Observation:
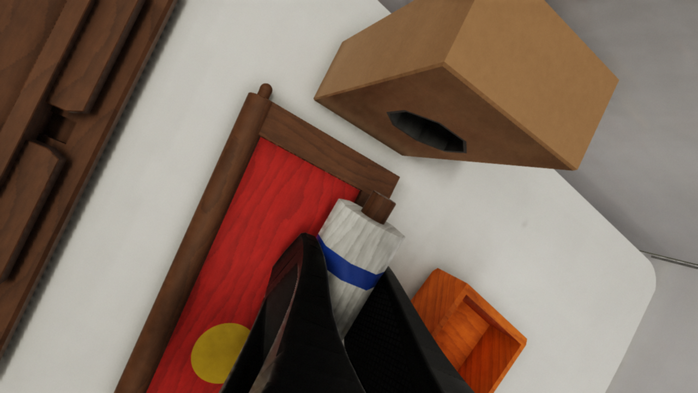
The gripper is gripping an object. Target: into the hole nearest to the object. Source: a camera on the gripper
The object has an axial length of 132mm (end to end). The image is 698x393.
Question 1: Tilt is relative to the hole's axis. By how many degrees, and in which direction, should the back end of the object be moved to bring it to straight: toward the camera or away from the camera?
9°, toward the camera

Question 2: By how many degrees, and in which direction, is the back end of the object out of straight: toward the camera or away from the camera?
9°, away from the camera

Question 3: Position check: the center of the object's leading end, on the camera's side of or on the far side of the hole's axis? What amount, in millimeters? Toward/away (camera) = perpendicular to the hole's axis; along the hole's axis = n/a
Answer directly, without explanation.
camera's side, 3.7 mm

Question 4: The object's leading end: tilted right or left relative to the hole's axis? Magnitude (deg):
right, 5°

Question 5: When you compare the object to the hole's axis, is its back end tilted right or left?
left

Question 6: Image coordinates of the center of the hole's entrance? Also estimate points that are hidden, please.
(426, 132)

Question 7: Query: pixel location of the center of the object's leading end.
(384, 196)

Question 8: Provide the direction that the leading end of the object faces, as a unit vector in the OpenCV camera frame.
[0.50, -0.86, -0.11]

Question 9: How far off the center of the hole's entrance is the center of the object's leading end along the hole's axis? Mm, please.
26.6 mm

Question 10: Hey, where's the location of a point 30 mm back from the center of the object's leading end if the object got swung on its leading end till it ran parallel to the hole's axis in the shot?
(344, 278)

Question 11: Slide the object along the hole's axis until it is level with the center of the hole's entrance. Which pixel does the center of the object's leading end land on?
(419, 125)

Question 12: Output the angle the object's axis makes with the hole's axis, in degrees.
10°
